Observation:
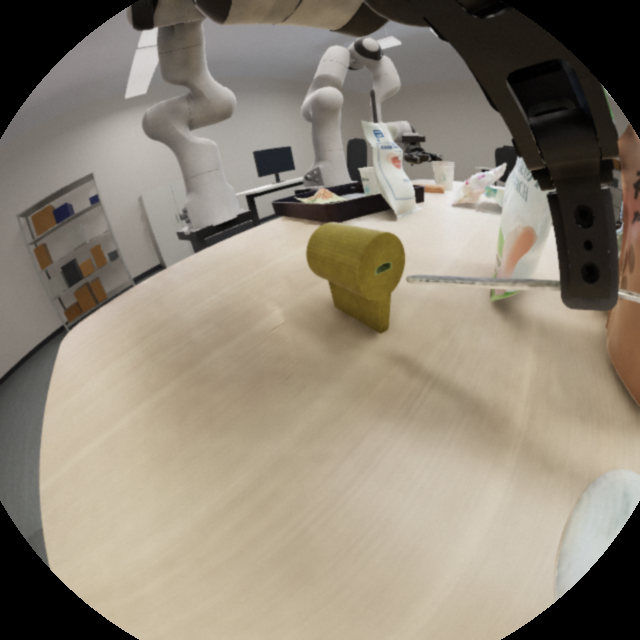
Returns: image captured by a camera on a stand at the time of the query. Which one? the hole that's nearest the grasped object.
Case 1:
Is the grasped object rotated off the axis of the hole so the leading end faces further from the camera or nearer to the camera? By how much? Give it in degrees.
5 deg further

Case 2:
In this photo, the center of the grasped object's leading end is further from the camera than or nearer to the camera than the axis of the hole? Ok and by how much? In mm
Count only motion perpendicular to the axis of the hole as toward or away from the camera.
1.8 mm further

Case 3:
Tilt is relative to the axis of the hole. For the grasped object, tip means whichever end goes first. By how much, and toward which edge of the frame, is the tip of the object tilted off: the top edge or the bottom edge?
15° toward the bottom edge

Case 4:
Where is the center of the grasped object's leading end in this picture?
x=407, y=278

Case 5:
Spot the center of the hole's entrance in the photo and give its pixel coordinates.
x=383, y=267

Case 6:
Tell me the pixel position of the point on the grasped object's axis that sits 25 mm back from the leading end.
x=450, y=279

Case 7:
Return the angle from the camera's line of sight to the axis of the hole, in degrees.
51

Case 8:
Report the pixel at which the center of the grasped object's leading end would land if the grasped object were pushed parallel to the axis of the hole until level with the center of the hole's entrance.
x=385, y=269

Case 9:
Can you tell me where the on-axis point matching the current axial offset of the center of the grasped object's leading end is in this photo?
x=406, y=275

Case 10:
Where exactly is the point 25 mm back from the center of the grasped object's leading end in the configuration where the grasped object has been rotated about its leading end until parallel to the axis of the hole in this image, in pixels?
x=449, y=294
